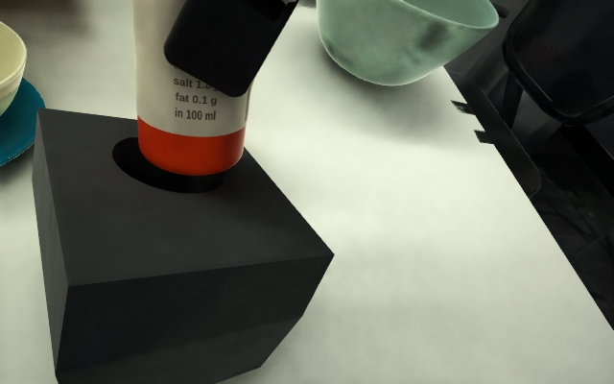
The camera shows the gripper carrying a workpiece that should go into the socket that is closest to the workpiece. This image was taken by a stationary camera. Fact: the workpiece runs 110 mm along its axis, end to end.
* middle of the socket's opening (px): [172, 162]
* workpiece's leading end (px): [192, 153]
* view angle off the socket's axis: 62°
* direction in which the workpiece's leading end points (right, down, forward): [-0.19, 0.82, 0.54]
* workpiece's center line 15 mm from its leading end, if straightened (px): [203, 112]
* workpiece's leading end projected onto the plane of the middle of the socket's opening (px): [189, 164]
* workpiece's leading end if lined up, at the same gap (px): [175, 151]
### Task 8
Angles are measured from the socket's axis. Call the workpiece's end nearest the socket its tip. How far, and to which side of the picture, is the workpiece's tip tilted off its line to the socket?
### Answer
11° to the right
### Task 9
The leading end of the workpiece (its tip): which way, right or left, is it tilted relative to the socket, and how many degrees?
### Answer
Right, 11°
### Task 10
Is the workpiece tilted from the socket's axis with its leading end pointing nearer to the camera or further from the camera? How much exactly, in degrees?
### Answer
4° further
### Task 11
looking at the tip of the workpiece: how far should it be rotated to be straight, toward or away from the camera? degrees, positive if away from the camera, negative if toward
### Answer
-4°
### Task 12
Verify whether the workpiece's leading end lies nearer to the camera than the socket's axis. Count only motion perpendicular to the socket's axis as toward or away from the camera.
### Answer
no
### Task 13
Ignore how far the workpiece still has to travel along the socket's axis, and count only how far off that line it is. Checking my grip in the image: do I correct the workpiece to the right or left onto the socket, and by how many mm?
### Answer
Left, 5.4 mm
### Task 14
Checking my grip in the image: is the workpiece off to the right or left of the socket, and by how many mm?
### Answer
Right, 5.4 mm
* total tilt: 12°
